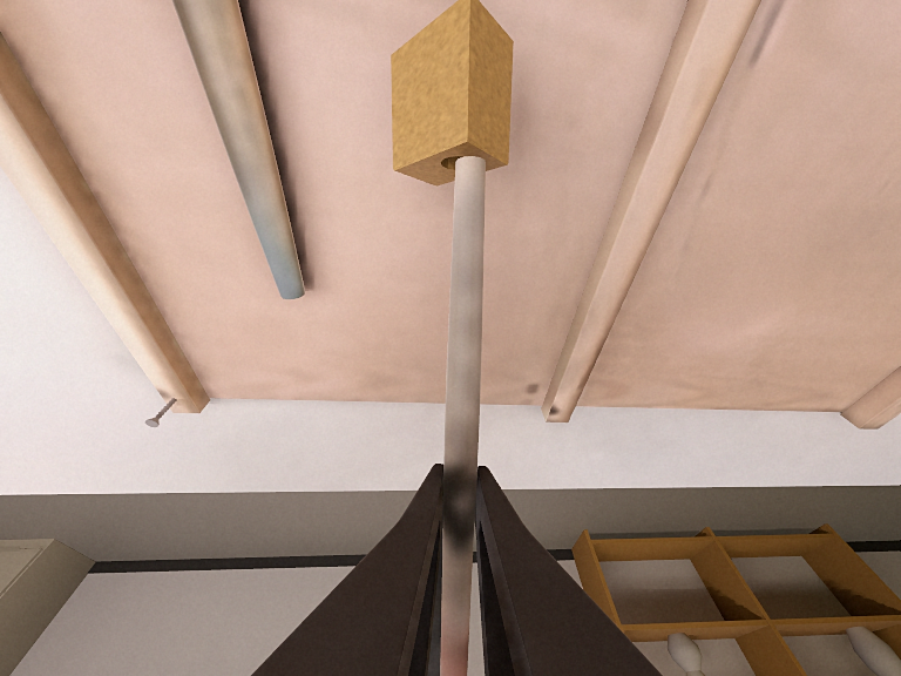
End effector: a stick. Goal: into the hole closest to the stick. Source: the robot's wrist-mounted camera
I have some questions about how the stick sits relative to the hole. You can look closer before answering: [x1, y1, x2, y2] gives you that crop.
[390, 90, 600, 300]
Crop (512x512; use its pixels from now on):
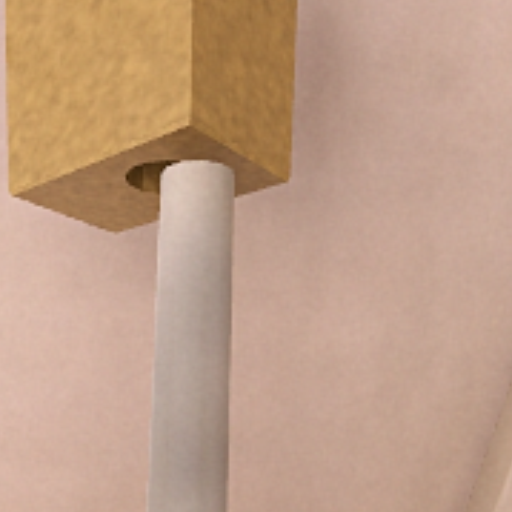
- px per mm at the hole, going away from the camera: 3.4
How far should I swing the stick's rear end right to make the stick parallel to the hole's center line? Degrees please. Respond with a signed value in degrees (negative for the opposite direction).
+0.7
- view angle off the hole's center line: 69.3°
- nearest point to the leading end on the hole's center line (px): (165, 204)
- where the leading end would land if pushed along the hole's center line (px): (198, 145)
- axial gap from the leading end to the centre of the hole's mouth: 3.0 mm
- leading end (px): (198, 175)
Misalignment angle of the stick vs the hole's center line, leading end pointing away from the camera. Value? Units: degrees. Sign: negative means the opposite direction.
-1.1
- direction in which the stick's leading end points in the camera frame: [0.02, -0.98, -0.18]
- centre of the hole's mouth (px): (165, 178)
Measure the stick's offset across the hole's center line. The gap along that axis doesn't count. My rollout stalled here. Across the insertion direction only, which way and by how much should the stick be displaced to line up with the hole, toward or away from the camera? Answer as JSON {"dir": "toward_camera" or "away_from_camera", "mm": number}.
{"dir": "away_from_camera", "mm": 8.6}
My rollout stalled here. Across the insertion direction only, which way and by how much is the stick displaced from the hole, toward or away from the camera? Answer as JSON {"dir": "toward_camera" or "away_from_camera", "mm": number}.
{"dir": "toward_camera", "mm": 8.6}
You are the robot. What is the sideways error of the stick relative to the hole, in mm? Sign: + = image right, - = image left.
+3.7 mm
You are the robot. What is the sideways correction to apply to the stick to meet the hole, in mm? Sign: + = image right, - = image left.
-3.7 mm
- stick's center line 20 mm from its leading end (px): (191, 366)
